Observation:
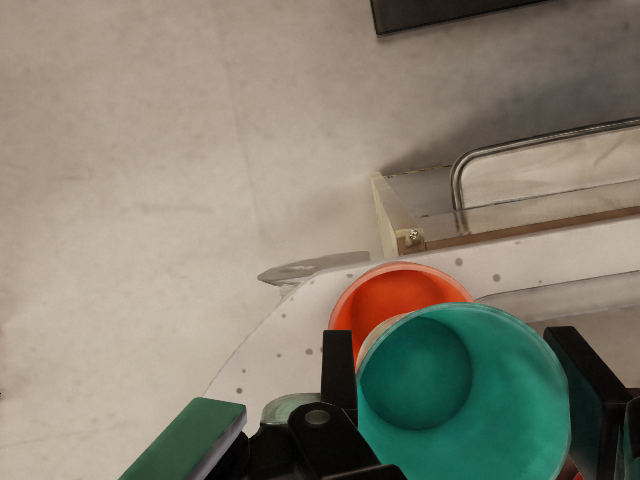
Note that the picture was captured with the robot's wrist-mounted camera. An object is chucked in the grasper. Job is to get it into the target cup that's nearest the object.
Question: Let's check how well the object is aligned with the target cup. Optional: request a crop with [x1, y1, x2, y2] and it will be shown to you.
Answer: [210, 140, 550, 480]
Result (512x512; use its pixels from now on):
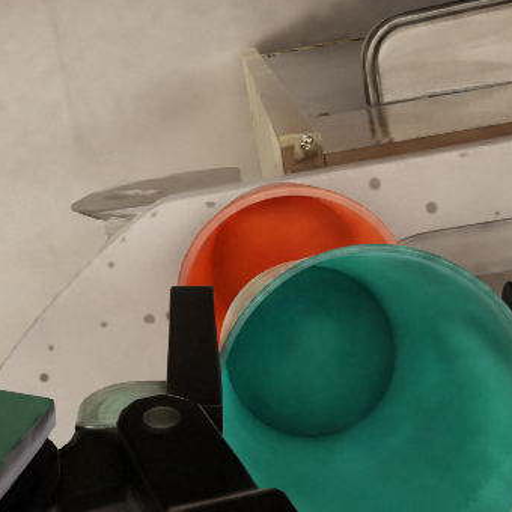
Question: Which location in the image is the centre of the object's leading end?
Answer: (308, 349)
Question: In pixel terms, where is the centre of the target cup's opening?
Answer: (294, 303)
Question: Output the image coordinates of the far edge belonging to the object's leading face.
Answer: (332, 437)
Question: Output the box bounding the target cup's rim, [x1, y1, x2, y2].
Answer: [185, 195, 405, 407]
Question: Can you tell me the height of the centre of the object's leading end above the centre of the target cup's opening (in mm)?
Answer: 41 mm
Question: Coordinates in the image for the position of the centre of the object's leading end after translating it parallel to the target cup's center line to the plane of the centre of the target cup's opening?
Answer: (293, 292)
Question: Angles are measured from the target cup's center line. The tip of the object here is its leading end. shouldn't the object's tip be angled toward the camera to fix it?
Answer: yes
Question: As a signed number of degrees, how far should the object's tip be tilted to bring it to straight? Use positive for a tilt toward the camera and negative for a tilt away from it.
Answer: +11°
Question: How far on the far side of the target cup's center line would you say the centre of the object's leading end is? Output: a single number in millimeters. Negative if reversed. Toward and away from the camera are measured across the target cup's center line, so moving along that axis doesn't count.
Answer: -3
